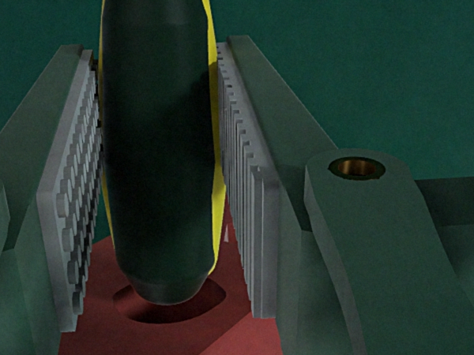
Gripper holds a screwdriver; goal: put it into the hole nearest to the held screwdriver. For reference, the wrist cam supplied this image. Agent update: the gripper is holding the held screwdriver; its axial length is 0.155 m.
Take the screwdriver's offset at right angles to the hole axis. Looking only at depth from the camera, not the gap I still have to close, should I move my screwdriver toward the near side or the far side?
Toward the far side.
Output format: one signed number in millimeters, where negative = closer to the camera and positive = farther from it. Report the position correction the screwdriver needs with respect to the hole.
3.2
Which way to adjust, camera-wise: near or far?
Far.
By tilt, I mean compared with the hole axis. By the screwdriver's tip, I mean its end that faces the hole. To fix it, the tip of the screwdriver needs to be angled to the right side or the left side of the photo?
It needs to be angled to the right side.
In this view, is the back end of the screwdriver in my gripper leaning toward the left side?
No
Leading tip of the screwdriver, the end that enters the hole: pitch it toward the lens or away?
Toward the lens
